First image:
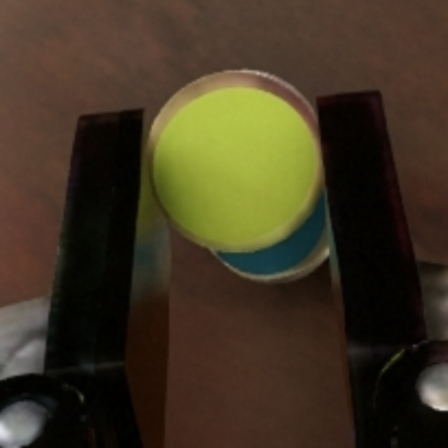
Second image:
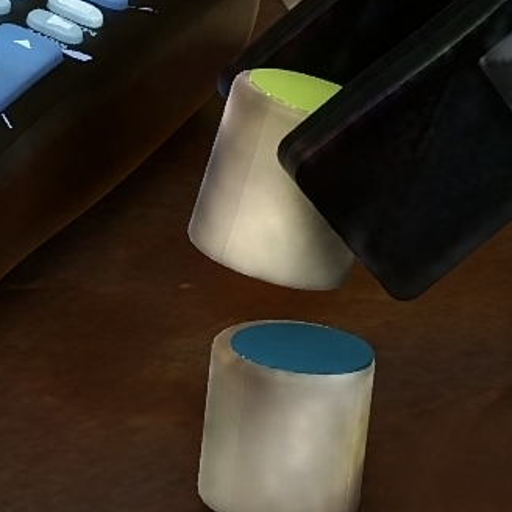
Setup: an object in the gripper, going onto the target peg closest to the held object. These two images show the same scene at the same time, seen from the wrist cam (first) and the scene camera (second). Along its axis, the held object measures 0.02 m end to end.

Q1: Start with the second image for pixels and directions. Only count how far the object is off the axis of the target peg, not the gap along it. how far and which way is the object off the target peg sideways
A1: 4.0 mm left
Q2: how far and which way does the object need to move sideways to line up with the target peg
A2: 4.0 mm right
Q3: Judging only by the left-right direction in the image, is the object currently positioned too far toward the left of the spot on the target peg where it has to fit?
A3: Yes
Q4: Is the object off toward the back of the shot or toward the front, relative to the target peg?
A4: Toward the front
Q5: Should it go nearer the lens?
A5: No
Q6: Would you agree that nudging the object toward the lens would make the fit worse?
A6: Yes
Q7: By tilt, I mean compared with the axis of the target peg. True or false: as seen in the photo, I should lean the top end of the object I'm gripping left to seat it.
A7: True
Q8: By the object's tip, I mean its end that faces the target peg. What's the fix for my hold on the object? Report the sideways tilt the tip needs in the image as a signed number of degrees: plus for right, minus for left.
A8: 11°
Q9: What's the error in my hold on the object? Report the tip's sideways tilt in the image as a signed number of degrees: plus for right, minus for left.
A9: -11°
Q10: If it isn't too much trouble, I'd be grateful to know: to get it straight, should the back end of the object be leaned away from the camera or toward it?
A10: Toward
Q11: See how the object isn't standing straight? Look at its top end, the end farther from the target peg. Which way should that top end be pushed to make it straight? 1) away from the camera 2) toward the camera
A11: 2
